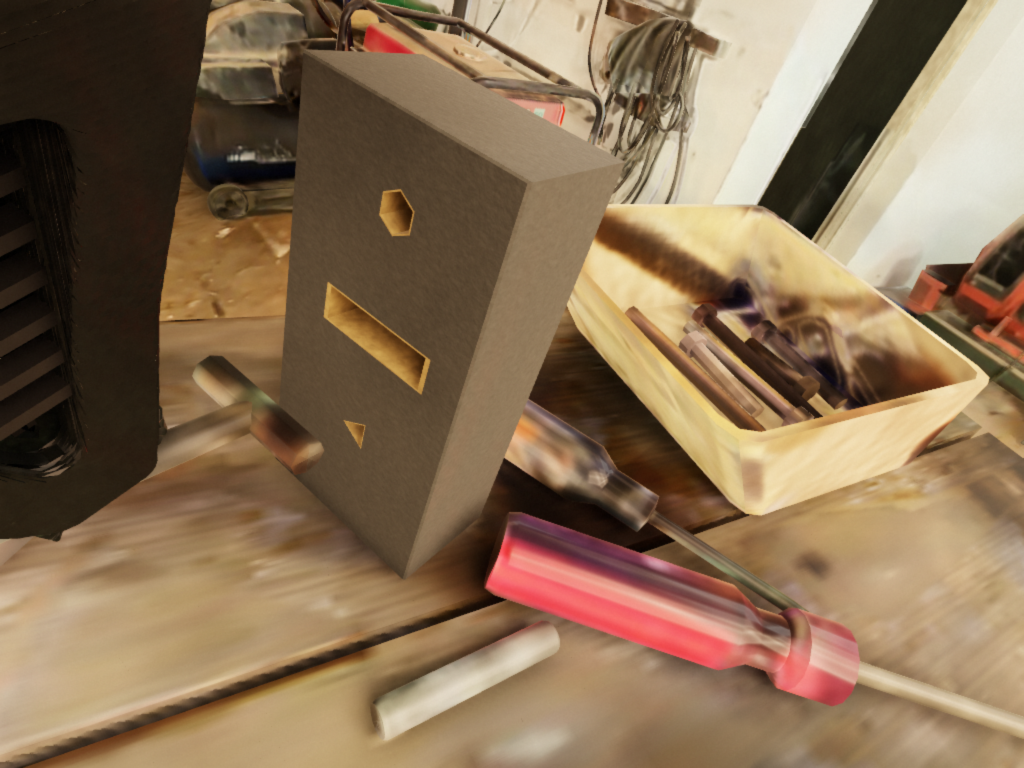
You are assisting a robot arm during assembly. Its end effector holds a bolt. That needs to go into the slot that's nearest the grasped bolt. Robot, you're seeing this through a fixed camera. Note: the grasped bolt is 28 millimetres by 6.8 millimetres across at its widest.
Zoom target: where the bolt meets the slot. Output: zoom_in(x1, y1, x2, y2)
zoom_in(0, 60, 500, 560)
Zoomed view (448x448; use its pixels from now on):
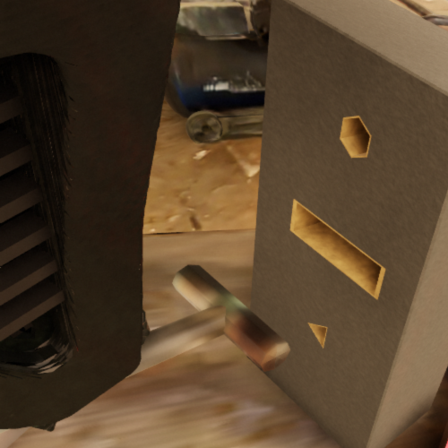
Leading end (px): (244, 309)
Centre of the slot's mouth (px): (334, 248)
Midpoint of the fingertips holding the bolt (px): (87, 376)
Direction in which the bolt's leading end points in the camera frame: [0.58, -0.34, 0.74]
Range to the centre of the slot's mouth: 14.1 cm
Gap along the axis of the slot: 31.9 mm
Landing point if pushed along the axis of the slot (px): (358, 258)
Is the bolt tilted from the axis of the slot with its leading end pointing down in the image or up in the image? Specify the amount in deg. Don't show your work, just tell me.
1 degree down
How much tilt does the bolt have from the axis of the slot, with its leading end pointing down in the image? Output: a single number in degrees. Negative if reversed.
1
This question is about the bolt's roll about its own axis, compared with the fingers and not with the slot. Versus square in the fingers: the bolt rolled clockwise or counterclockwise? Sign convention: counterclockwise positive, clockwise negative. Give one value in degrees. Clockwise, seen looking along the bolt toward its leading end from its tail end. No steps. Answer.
0
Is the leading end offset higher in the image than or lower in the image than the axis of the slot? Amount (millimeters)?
4.6 mm lower
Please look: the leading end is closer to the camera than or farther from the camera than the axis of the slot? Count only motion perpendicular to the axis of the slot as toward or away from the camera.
Closer
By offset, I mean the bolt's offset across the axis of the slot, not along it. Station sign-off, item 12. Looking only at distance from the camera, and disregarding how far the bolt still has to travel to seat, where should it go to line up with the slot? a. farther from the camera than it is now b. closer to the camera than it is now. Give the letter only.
a
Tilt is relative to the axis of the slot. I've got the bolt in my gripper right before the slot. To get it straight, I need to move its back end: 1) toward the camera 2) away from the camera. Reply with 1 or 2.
2
